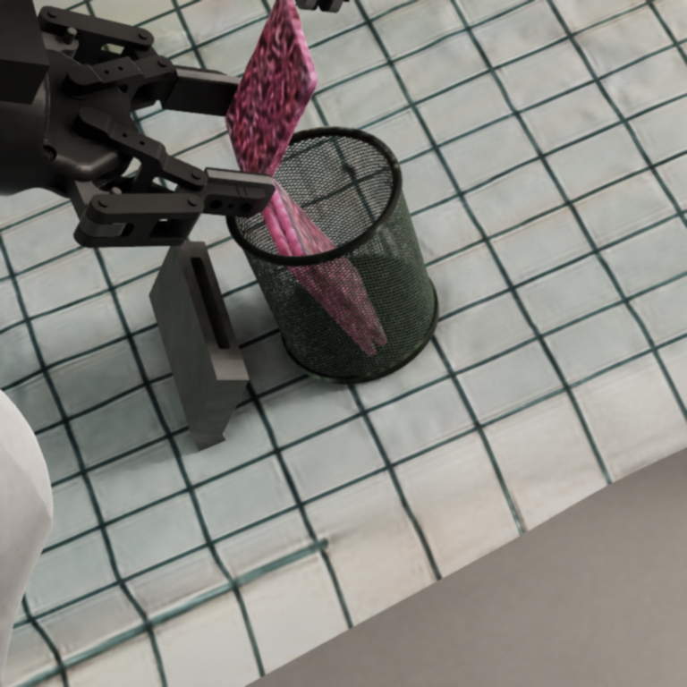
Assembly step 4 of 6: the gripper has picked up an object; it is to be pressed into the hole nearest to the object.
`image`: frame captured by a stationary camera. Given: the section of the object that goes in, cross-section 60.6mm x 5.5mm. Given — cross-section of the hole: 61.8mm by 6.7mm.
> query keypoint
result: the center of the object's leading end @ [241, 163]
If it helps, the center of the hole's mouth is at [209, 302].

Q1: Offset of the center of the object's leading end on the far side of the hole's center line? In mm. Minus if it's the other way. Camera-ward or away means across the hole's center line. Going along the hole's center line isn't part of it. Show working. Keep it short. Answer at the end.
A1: Leading end at [241, 163], hole at [209, 302]
Gap along the axis ≈ 66.4 mm
Pushed straight in, it lands at [200, 253]
Its miss has a component of 40.9 px away from the camera
Scale that way ≈ 1.34 px/mm
Offset = 40.9 / 1.34 = 30.5 mm
=> 30.5
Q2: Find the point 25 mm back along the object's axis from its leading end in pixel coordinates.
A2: [256, 128]
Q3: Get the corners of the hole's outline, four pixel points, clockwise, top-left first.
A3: [189, 256], [201, 257], [230, 349], [218, 348]
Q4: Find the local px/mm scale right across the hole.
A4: 2.0
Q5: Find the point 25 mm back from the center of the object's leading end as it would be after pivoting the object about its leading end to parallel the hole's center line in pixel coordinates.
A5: [256, 128]
